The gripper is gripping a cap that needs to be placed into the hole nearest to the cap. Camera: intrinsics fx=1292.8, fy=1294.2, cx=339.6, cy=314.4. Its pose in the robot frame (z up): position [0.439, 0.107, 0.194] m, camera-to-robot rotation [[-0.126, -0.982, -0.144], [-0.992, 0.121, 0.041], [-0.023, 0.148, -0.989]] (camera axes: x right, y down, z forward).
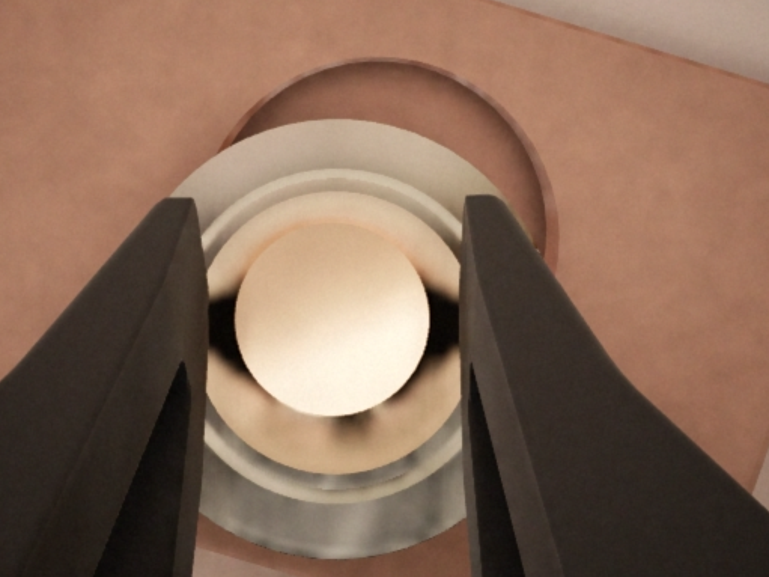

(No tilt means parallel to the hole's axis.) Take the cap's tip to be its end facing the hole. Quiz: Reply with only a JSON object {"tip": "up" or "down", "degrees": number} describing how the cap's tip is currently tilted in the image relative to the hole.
{"tip": "down", "degrees": 14}
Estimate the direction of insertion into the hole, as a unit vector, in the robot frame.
[0.00, 0.00, -1.00]
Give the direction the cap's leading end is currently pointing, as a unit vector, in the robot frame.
[-0.25, 0.04, -0.97]
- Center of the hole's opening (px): [376, 242]
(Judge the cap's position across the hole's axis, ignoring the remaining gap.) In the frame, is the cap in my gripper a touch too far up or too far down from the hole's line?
down
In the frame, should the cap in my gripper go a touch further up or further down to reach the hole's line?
up
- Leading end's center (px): [336, 337]
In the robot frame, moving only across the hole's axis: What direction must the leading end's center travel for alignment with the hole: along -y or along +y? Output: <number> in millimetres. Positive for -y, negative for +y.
5.2
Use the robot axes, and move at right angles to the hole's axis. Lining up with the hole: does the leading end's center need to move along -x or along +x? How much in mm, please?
6.3 mm +x
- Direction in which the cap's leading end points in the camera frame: [0.02, 0.10, 0.99]
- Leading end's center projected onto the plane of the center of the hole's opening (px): [343, 295]
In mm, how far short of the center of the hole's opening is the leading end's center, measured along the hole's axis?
Hard to tell when looking along the axis: roughly 22 to 40 mm. A side view would help.
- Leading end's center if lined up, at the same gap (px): [378, 271]
